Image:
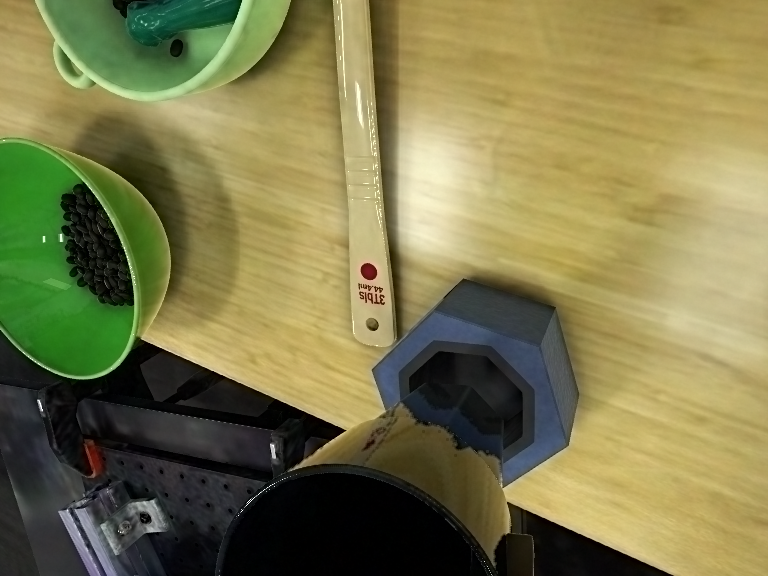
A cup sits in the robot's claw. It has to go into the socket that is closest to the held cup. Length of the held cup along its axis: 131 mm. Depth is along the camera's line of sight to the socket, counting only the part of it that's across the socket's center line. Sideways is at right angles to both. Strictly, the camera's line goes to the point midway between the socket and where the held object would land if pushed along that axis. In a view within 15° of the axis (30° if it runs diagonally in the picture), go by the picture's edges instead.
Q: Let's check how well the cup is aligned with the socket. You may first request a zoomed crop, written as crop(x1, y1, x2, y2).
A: crop(270, 246, 600, 576)
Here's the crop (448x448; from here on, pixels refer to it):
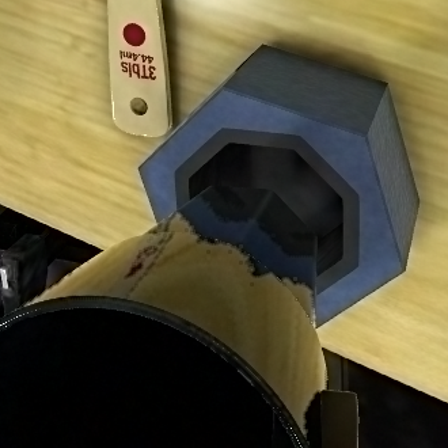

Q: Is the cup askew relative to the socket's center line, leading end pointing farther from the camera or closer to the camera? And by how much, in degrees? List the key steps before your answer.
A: If it were straight, the cup would be seen about 38° from end-on
It's seen about 22° from end-on
Its back end leans 38 - 22 = 16° closer to the camera, so its leading end points farther from the camera
So: Farther, 16 degrees

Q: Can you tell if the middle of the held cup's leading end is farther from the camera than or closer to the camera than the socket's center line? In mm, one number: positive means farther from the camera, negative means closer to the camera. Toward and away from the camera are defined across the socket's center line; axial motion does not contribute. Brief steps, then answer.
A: Leading end at (241,259), socket at (263,217)
Gap along the axis ≈ 29.4 mm
Pushed straight in, it lands at (264,217)
Its miss has a component of 0.8 px closer to the camera
Scale that way ≈ 2.22 px/mm
Offset = 0.8 / 2.22 = 0.4 mm
So: -0.4

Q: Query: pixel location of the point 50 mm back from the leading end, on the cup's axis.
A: (209,320)

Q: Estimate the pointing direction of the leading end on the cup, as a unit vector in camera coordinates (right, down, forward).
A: [0.29, -0.08, 0.95]

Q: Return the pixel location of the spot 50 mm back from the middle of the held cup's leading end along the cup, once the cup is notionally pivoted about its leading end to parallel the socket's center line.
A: (188,354)

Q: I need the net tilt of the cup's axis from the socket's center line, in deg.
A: 15 degrees

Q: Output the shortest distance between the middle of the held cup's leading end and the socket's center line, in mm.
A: 0.6 mm
